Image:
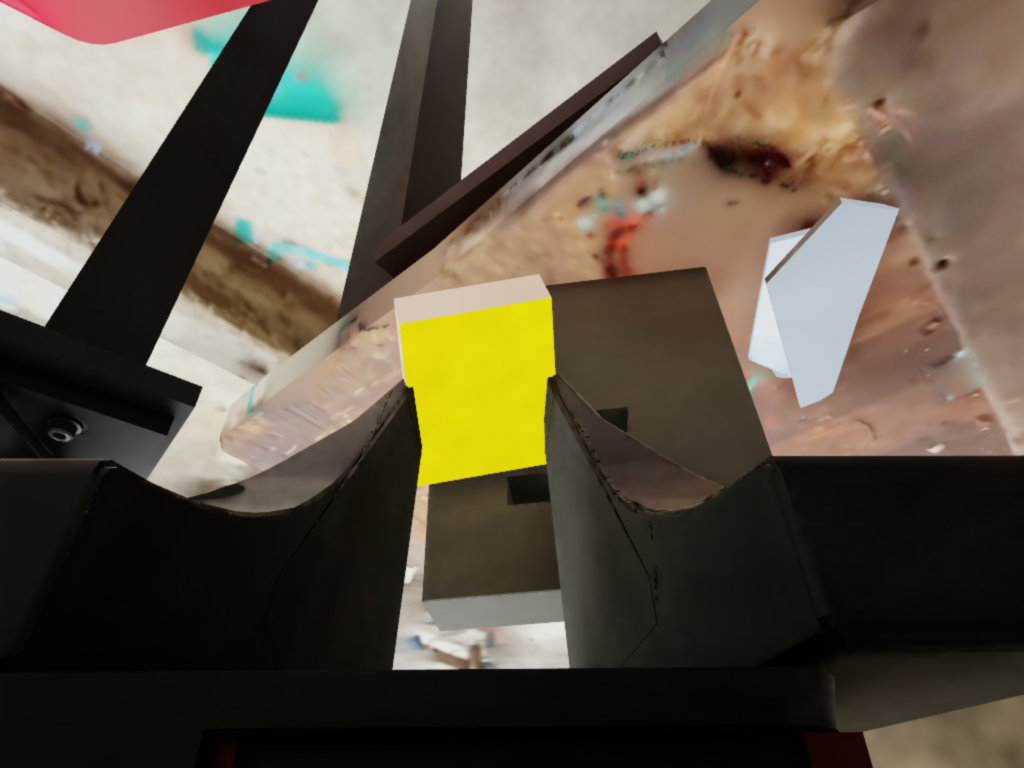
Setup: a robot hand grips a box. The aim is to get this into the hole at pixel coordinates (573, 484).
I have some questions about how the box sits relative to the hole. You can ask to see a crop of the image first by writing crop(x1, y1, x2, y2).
crop(270, 150, 710, 590)
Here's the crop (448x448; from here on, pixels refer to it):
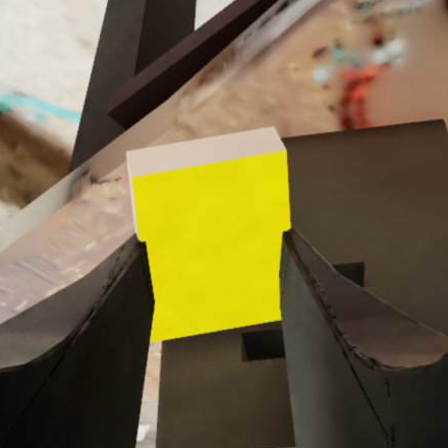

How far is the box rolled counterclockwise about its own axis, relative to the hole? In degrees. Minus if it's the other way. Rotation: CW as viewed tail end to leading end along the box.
13

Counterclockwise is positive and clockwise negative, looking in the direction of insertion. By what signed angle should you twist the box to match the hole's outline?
-13°

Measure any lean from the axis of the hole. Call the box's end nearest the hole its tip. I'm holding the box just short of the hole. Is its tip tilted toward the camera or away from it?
Toward the camera.

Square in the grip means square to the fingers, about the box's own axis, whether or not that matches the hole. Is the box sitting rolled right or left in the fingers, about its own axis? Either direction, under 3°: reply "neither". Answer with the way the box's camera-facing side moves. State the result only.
Right

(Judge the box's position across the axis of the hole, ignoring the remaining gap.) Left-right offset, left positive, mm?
22.1 mm

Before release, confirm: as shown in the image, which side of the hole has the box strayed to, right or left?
Left

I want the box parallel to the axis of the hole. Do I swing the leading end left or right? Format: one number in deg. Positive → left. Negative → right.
-11

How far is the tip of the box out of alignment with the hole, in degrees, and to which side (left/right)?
11 degrees, left

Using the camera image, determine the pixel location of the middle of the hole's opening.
x=309, y=340

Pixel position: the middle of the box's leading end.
x=220, y=316

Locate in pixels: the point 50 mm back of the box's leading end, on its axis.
x=225, y=156

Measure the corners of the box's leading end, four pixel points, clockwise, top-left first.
x=144, y=315, x=285, y=292, x=295, y=317, x=149, y=342

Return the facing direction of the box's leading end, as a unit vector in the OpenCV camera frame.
[-0.05, 0.74, 0.67]

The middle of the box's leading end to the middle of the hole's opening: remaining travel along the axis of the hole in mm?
21.1 mm

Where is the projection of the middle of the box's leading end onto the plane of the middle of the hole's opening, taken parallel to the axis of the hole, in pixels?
x=232, y=357
